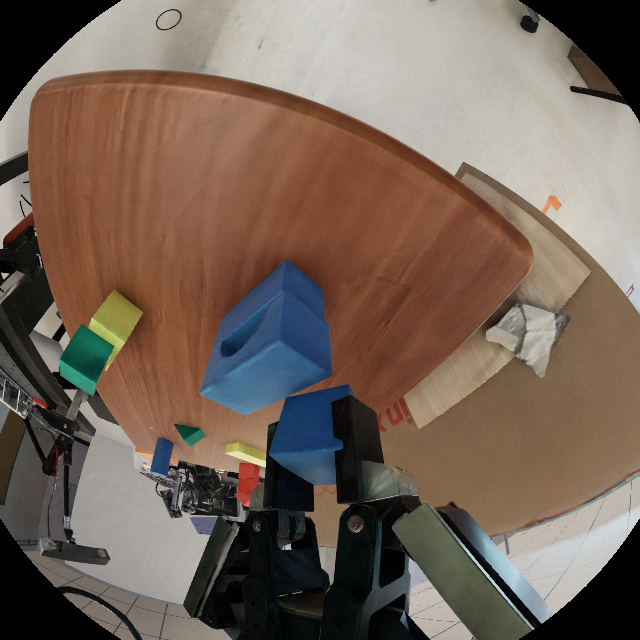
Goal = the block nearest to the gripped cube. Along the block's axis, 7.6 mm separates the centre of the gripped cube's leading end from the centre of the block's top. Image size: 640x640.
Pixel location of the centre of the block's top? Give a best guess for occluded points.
(258, 387)

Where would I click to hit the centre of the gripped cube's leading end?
(330, 411)

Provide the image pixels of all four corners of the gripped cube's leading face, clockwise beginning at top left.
(285, 396), (348, 382), (371, 424), (315, 433)

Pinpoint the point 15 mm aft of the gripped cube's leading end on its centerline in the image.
(326, 440)

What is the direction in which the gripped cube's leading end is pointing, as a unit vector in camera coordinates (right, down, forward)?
[0.13, -0.53, 0.84]

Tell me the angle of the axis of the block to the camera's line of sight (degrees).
60°

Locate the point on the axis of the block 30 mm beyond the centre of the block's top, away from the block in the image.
(250, 453)

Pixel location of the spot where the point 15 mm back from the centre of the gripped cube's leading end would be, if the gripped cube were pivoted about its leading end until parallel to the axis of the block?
(331, 443)

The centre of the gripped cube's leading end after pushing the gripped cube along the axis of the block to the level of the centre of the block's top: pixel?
(329, 397)

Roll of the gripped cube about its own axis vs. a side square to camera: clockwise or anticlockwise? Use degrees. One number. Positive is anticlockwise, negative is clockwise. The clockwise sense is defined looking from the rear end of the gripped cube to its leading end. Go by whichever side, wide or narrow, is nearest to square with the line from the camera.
28

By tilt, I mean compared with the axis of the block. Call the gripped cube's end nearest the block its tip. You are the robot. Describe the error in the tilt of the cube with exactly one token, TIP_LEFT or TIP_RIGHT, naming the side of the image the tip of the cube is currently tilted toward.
TIP_RIGHT

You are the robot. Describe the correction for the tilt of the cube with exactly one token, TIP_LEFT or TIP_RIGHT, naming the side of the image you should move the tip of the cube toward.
TIP_LEFT

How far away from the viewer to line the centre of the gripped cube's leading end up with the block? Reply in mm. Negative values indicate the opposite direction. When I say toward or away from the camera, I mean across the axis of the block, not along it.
-6

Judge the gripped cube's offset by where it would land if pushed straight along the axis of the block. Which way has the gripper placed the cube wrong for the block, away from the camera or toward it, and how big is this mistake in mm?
Away from the camera, 6 mm.

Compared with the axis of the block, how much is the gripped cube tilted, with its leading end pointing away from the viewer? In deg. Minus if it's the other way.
11

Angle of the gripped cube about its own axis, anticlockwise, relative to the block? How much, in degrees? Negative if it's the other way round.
-15

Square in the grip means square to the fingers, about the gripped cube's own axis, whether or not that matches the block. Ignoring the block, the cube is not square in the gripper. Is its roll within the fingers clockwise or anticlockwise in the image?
Clockwise
